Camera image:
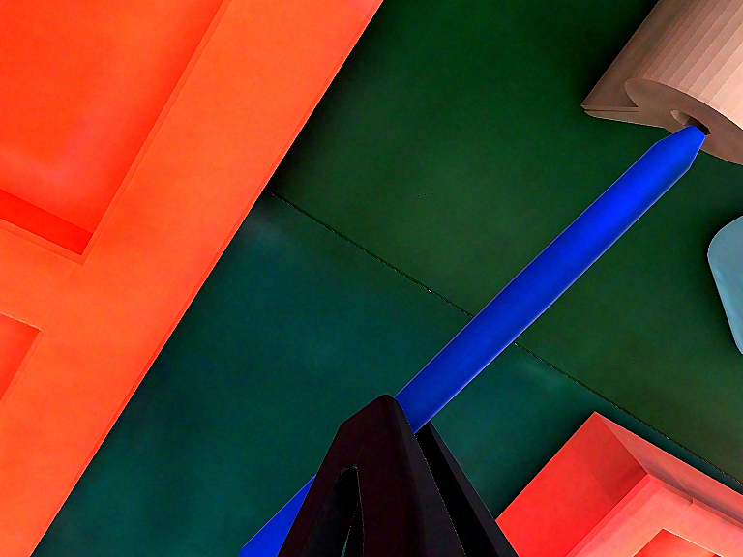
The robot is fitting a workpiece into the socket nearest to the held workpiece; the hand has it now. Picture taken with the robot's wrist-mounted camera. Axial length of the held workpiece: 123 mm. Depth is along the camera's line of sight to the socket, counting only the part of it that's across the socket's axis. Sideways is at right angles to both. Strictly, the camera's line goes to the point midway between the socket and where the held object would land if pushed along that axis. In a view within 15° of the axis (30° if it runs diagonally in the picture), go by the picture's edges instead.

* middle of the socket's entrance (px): [690, 122]
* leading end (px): [697, 131]
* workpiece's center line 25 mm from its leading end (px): [579, 245]
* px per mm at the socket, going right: 6.0
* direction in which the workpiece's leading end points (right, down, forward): [0.64, -0.71, -0.28]
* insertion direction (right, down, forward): [0.55, -0.79, -0.26]
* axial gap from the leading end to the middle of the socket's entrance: 0.3 cm
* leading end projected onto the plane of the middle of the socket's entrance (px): [710, 115]
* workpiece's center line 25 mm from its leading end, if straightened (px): [593, 257]
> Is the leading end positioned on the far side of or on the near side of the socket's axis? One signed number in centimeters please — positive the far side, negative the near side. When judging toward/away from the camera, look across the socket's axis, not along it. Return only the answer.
-0.9
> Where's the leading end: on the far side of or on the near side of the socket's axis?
near side
